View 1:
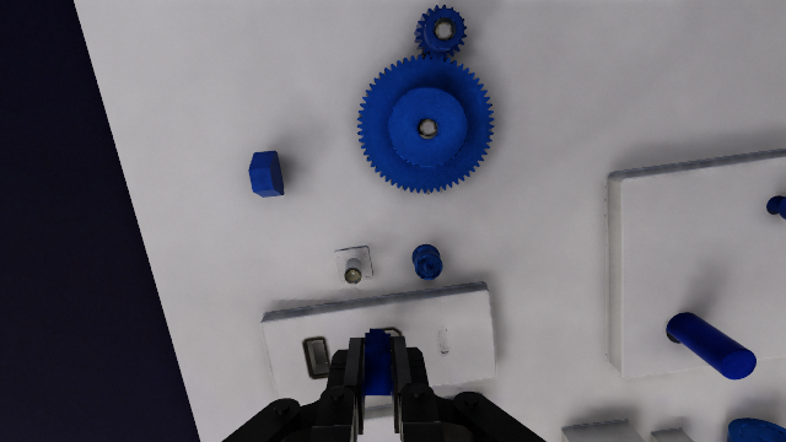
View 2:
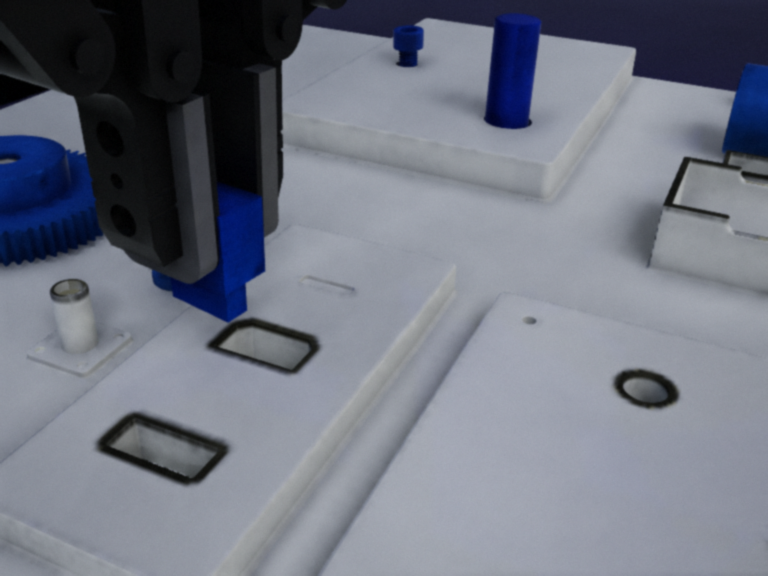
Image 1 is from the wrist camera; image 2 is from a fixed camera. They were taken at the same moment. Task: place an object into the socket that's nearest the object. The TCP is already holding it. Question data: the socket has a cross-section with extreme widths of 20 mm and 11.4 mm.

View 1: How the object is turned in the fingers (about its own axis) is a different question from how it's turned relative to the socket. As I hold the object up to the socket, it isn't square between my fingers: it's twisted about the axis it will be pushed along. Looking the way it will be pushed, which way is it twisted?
Clockwise

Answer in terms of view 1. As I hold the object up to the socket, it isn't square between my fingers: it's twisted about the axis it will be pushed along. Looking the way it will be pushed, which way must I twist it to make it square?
Counterclockwise

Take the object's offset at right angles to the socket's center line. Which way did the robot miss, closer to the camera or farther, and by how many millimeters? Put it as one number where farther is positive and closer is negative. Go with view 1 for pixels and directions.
-9 mm

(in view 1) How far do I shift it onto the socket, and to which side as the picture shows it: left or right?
6 mm to the right

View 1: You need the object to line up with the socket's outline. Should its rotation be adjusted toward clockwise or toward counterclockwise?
It should be adjusted toward counterclockwise.

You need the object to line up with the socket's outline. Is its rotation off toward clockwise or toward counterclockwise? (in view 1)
It's off toward clockwise.

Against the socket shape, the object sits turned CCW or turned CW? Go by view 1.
CW
